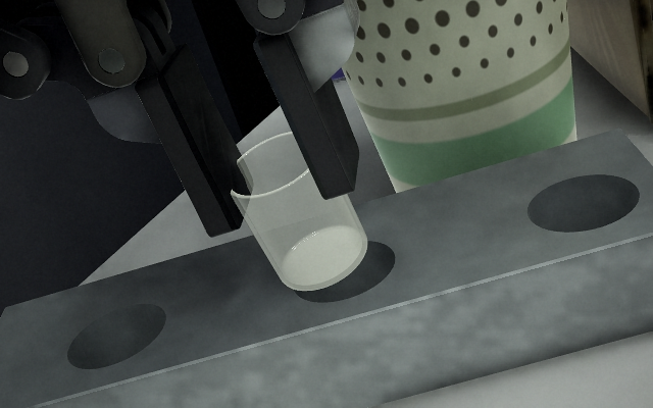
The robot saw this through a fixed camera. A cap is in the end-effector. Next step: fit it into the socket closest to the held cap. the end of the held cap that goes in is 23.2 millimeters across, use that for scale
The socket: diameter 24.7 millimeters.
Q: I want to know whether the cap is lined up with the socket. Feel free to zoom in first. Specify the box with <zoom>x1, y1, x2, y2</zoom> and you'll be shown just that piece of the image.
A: <zoom>190, 100, 480, 390</zoom>
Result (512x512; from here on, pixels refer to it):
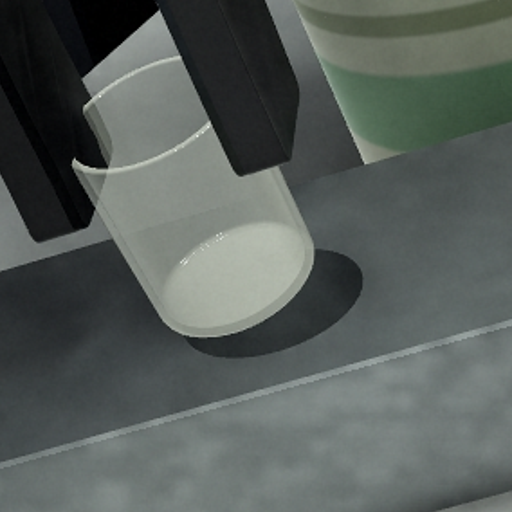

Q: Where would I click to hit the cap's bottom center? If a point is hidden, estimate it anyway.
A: (237, 280)

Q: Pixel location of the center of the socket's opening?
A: (271, 301)

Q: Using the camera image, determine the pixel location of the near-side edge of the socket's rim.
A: (289, 348)

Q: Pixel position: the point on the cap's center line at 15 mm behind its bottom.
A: (192, 196)

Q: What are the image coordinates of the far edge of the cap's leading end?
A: (221, 236)

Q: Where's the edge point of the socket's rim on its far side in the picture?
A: (256, 258)

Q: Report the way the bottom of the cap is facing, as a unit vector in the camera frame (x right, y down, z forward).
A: [0.38, 0.75, 0.53]

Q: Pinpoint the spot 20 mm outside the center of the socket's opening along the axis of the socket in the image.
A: (226, 171)

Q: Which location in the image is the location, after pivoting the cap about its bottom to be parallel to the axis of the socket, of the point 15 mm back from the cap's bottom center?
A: (203, 184)

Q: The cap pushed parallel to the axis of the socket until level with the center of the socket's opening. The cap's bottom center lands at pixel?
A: (242, 292)

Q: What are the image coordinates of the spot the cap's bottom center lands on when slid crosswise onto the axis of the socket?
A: (267, 288)

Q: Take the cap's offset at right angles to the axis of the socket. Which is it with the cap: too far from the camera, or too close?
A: Too far from the camera, 4.7 mm.

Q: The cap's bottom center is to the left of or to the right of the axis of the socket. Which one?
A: Left

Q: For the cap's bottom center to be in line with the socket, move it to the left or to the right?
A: Right

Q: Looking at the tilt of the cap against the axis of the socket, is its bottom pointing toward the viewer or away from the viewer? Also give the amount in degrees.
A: 7 degrees away

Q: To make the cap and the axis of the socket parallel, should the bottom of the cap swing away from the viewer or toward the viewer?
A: Toward

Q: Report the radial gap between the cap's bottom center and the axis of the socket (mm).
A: 5.8
